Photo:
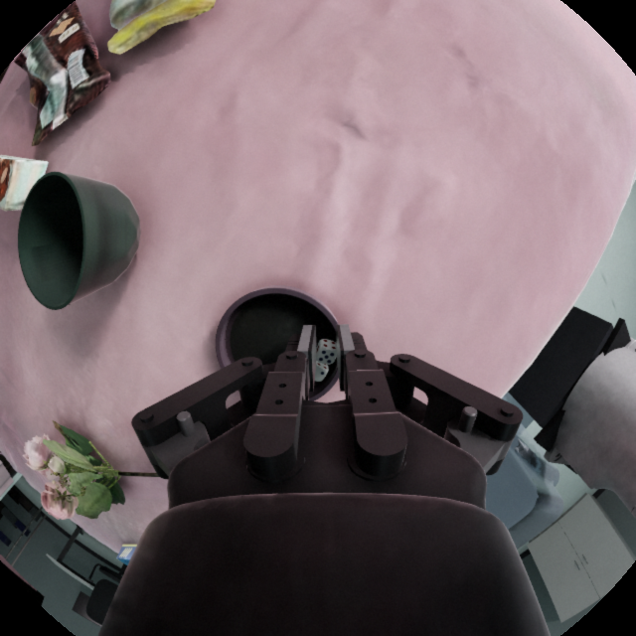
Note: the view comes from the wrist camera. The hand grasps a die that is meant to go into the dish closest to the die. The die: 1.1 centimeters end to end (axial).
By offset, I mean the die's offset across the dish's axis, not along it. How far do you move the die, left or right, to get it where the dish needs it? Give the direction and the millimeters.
28 mm left
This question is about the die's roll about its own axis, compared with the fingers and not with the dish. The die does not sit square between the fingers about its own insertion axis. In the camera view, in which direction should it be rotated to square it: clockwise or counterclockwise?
Counterclockwise
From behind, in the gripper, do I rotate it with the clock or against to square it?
against
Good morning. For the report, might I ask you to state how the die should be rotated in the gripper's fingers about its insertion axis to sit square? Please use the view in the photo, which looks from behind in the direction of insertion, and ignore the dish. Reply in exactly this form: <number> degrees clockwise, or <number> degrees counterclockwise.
19.9 degrees counterclockwise
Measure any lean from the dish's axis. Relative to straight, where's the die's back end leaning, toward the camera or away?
It's leaning away from the camera.
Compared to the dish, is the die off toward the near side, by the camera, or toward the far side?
Toward the near side, 12 mm.
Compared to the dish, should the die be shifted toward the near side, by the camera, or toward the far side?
Toward the far side, 12 mm.
